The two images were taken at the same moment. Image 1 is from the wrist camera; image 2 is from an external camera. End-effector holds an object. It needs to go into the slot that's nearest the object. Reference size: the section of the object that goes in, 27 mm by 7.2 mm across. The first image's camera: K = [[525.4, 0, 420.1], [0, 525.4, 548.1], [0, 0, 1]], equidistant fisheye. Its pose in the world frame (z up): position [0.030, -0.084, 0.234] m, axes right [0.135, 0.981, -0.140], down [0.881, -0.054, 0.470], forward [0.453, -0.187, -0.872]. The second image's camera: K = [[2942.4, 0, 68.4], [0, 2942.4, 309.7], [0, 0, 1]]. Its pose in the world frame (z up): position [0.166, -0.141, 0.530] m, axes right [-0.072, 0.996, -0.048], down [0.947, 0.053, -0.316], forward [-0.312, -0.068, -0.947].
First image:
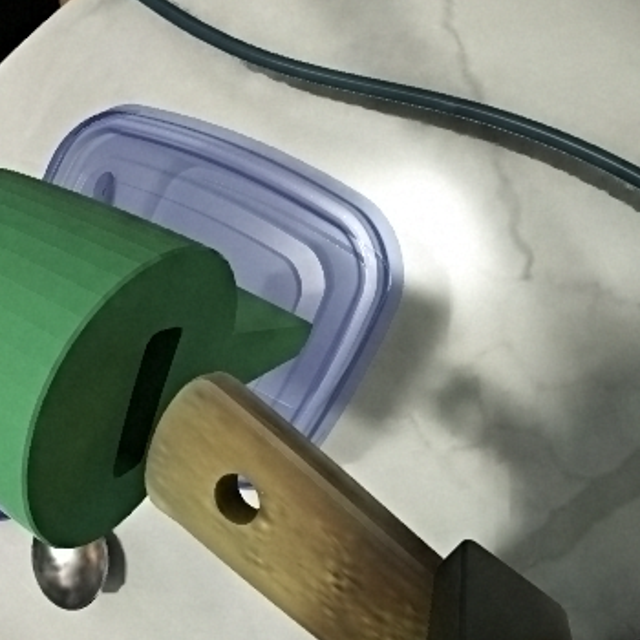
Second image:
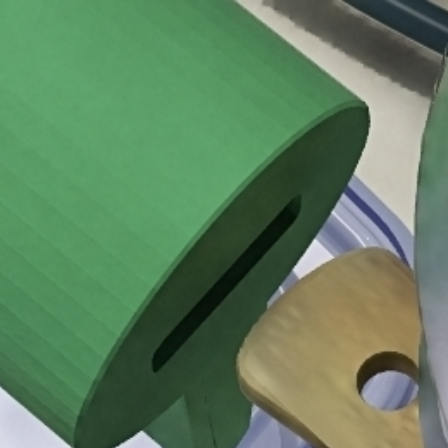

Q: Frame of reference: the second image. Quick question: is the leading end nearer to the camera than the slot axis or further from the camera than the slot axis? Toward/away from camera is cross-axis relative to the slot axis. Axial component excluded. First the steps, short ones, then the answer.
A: The second image: leading end at x=288, y=294, slot at x=227, y=283
The first image: leading end at x=165, y=422, slot at x=144, y=405
Let g be the gap along the axis, d the offset away from the second image's camera, and s the offset downward in the second image
s ≈ -3.9 mm
In the second image it looks 7.2 mm out along the axis: 0.98 g + 0.21 d = 7.2
In the first image it looks 0.7 mm across the axis (down is positive): -0.71 d + 0.71 s = 0.7
Solving: g = 8.4 mm, d = -4.9 mm
=> Nearer

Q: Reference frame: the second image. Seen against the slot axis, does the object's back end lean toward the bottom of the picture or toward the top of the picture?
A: Down

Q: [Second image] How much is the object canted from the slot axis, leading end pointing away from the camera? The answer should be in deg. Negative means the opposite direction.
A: 8
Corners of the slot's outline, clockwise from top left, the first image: x=150, y=332, x=185, y=324, x=141, y=463, x=110, y=483
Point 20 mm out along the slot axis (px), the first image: x=231, y=456
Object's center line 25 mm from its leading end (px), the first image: x=274, y=516
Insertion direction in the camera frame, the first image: [-0.86, -0.49, -0.13]
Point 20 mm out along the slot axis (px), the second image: x=341, y=376
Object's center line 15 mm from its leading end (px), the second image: x=365, y=371
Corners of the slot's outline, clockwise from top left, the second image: x=302, y=188, x=300, y=215, x=153, y=377, x=151, y=353
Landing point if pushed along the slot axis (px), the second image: x=239, y=255
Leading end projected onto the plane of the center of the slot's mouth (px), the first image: x=129, y=400

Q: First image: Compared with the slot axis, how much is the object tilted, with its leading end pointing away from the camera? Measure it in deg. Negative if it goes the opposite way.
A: 2

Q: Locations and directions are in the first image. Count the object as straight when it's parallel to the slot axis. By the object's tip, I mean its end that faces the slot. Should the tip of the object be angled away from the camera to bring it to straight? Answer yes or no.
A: no
